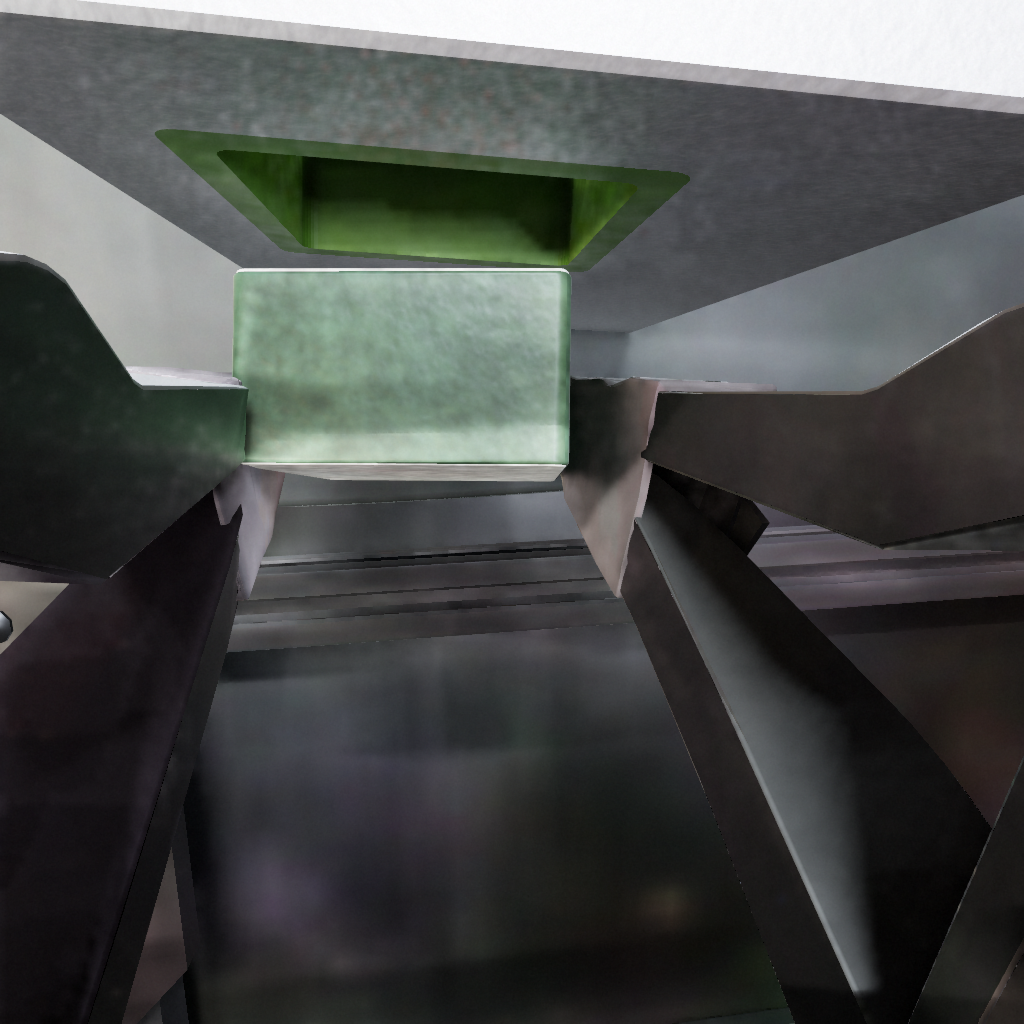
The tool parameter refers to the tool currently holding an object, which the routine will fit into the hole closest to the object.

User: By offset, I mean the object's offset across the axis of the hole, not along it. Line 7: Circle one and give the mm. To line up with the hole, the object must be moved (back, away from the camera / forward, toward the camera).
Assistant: Forward, toward the camera, 11 mm
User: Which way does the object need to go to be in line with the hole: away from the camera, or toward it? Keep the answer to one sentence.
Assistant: It needs to go toward the camera.
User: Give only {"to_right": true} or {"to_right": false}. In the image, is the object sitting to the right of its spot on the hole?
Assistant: {"to_right": false}
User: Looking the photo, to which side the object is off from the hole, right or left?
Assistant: Left
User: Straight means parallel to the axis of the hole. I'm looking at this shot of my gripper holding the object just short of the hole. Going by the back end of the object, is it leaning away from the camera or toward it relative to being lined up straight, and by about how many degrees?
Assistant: Toward the camera, 9°
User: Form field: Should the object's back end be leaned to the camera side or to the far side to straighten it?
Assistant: The back end should be leaned 9° to the far side.
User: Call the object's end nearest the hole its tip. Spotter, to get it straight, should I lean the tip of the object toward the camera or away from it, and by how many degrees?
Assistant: Toward the camera, 9°
